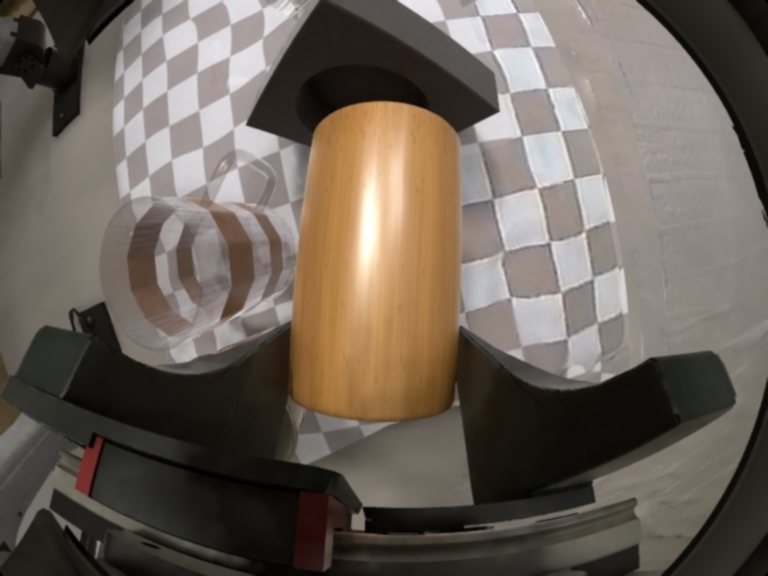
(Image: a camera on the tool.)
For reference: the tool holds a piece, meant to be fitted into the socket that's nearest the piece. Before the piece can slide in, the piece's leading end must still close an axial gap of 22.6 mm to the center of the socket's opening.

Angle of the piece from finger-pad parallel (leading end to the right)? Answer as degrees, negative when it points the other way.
1.3
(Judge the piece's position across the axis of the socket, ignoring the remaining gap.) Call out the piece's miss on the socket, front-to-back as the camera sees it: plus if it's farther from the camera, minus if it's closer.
-6 mm
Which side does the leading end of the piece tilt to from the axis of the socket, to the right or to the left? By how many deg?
Left, 1.7°
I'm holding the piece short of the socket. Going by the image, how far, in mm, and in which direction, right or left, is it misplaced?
14 mm, right
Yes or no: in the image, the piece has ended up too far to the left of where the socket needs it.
No
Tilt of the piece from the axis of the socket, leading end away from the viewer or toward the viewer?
Toward
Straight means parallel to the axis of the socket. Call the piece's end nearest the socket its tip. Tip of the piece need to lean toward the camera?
No
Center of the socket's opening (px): (362, 113)
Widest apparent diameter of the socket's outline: 135 px
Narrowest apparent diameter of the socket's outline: 84 px
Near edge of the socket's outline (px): (365, 64)
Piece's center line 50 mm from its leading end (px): (380, 240)
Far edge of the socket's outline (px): (359, 149)
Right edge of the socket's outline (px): (428, 122)
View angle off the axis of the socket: 50.3°
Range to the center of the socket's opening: 18.4 cm
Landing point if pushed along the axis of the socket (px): (390, 109)
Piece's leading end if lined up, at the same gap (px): (356, 146)
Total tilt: 4.0°
